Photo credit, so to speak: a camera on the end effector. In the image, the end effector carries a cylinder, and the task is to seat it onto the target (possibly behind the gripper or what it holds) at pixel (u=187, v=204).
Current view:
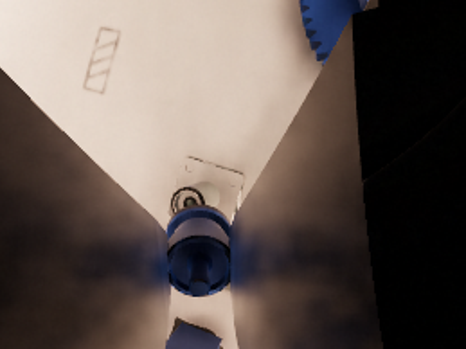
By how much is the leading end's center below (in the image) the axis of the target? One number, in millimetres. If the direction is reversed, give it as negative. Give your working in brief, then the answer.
Leading end at x=199, y=234, target at x=187, y=204
Gap along the axis ≈ 5.2 mm
Pushed straight on, it lands at x=205, y=229
Its miss has a component of 23.5 px toward the bottom of the picture
Scale that way ≈ 4.22 px/mm
Offset = 23.5 / 4.22 = 5.6 mm
Answer: 5.6
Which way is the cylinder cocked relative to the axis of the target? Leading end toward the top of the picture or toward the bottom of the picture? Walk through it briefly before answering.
Leading end at x=199, y=234
20 mm back along its center line: x=199, y=281
If it were straight, that would be at x=167, y=258
The difference has a component of 22.0 px toward the bottom of the picture
At about 5.35 px/mm, that's 22.0 / 5.35 = 4.1 mm
Its tail end leans asin(4.1 / 20) = 12° that way, so its leading end points toward the top of the picture
Answer: Up
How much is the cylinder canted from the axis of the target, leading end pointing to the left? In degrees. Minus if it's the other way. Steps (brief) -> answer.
Leading end at x=199, y=234
20 mm back along its center line: x=199, y=281
If it were straight, that would be at x=167, y=258
The difference has a component of 30.3 px to the right
At about 5.45 px/mm, that's 30.3 / 5.45 = 5.6 mm
Its tail end leans asin(5.6 / 20) = 16° that way, so its leading end points to the left
Answer: 16
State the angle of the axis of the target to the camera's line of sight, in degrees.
20 degrees
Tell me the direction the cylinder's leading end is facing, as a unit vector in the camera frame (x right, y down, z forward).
[0.04, -0.21, 0.98]
